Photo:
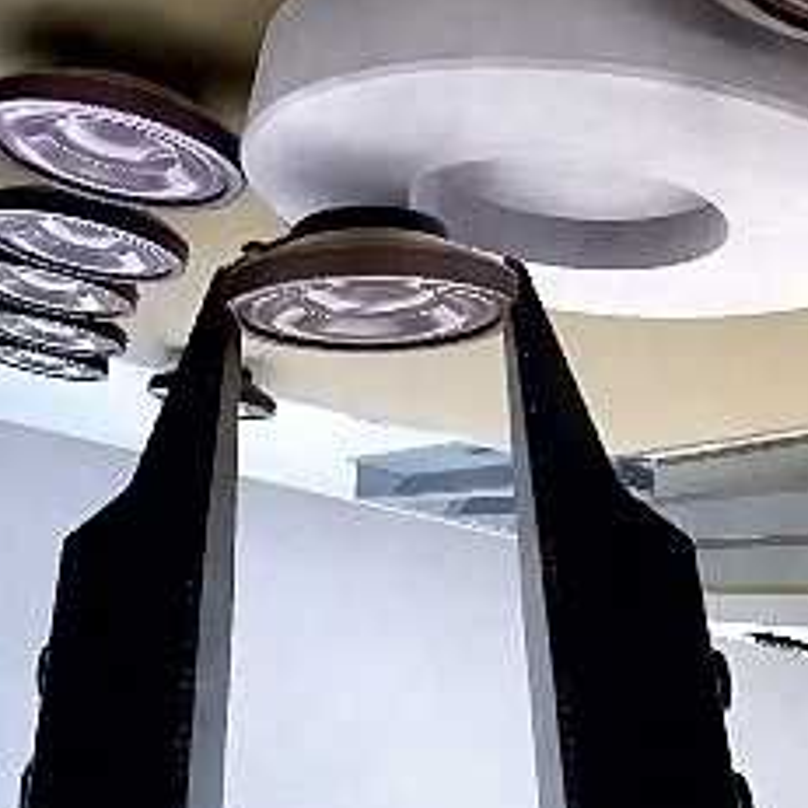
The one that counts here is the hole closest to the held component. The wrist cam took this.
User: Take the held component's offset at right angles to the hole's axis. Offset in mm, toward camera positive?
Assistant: -6.7 mm
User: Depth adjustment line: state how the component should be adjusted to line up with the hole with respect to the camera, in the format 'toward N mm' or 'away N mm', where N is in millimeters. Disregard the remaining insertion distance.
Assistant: toward 6.7 mm
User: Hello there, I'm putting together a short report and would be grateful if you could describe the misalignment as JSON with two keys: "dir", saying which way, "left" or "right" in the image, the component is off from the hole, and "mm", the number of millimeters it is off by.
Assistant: {"dir": "left", "mm": 20.6}
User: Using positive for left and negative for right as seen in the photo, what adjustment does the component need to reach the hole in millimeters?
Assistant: -20.6 mm
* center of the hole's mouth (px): [563, 219]
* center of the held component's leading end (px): [368, 229]
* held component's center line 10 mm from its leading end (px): [369, 315]
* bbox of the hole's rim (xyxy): [408, 157, 729, 270]
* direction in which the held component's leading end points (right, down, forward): [0.01, -0.93, 0.36]
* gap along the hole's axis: 2.0 mm
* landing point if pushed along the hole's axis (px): [371, 212]
